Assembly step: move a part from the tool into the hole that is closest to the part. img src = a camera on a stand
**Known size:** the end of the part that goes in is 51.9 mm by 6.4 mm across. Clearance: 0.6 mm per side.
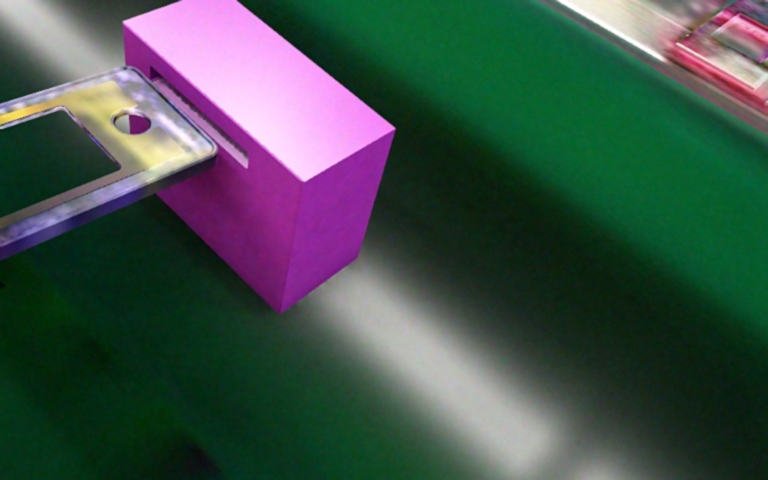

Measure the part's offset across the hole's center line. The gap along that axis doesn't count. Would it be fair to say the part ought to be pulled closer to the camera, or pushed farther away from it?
pulled
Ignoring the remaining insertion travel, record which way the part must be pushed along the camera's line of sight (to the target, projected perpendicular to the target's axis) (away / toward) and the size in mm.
Toward, 1 mm
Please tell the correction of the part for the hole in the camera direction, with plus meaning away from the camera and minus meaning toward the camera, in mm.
-1 mm
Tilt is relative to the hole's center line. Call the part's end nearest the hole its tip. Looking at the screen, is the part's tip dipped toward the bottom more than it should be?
Yes
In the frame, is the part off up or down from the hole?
up
